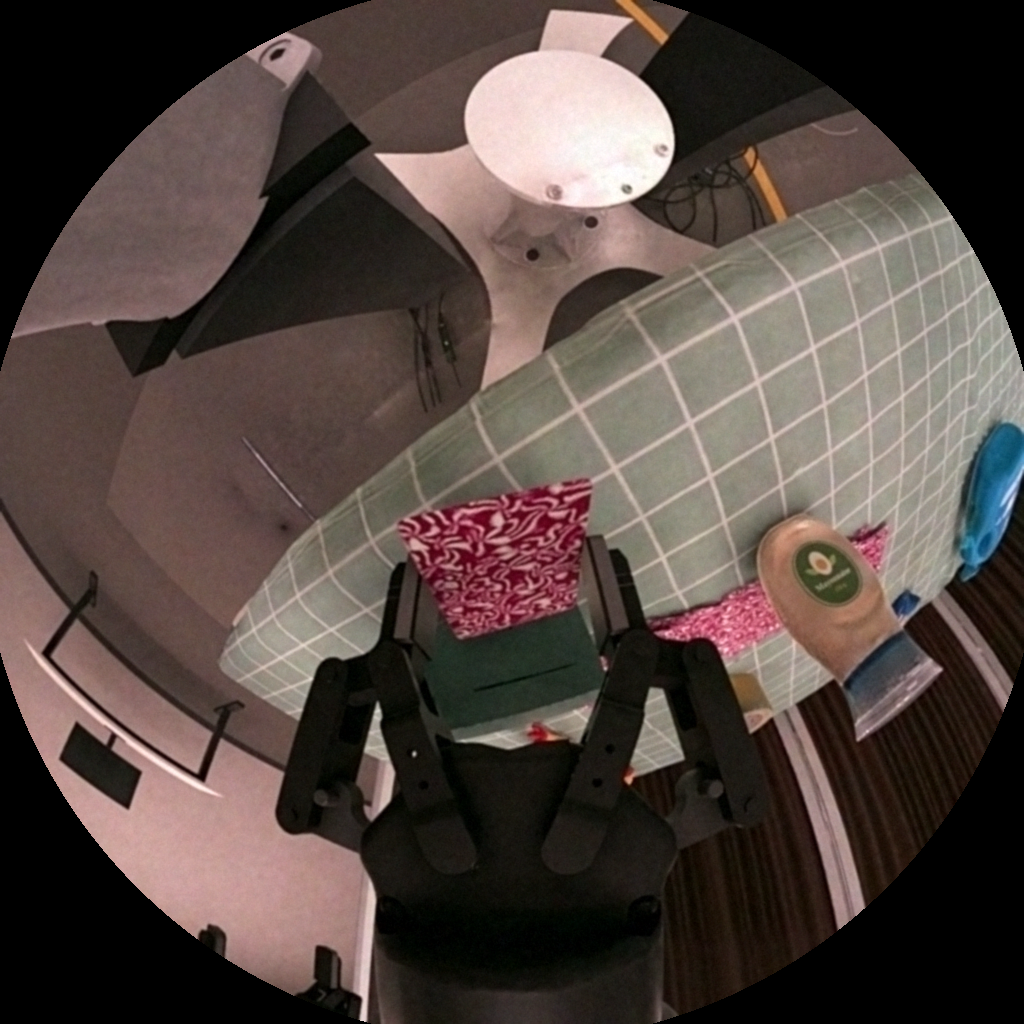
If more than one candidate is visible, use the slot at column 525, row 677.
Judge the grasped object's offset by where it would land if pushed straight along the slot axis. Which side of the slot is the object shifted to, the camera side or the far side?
The far side, 16.3 mm.
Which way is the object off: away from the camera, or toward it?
away
